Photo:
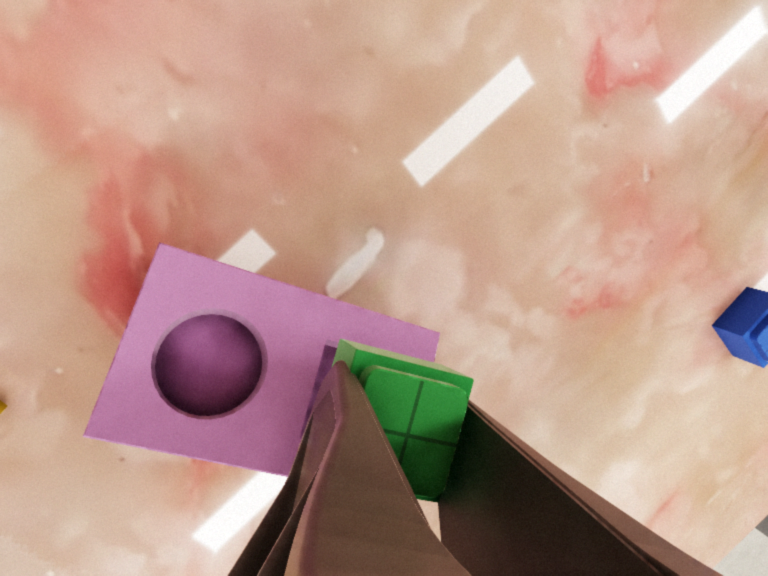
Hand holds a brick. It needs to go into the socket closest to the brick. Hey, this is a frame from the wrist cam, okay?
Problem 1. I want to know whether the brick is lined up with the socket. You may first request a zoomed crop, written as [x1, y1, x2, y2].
[220, 290, 470, 540]
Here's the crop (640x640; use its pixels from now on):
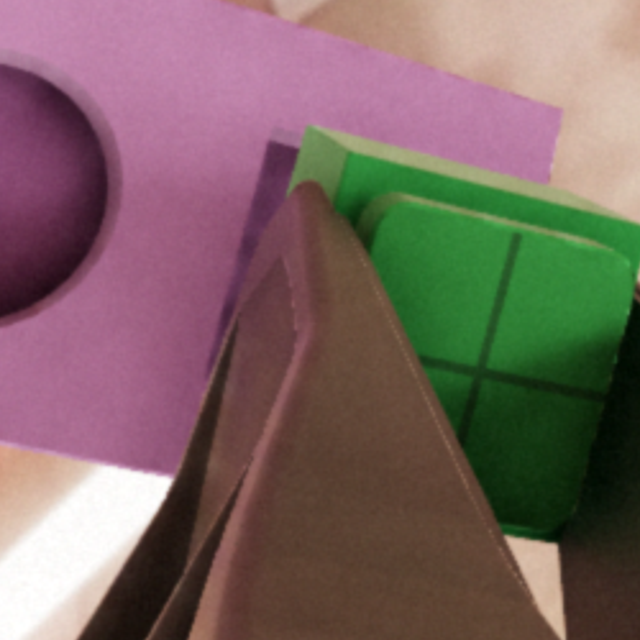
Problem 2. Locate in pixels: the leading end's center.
(404, 300)
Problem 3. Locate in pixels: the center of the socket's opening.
(359, 284)
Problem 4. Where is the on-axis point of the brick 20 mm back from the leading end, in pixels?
(464, 358)
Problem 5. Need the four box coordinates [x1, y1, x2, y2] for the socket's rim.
[201, 125, 499, 442]
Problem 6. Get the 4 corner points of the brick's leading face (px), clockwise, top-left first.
(306, 122), (571, 191), (496, 467), (222, 418)
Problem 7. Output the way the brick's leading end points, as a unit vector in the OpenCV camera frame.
[-0.29, -0.03, 0.96]
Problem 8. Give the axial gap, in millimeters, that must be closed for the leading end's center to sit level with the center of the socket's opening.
24 mm
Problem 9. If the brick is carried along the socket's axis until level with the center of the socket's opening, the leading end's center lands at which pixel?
(338, 289)
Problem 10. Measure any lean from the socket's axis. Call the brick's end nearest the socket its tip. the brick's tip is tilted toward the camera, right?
no
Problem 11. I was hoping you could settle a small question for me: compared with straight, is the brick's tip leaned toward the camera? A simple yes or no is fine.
No
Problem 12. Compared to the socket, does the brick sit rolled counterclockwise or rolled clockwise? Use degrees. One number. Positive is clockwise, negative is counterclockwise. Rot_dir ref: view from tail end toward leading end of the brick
-2
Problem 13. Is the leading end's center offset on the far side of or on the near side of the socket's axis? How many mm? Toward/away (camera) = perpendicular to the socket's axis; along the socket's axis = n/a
near side, 3 mm
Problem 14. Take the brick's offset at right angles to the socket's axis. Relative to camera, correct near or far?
Far
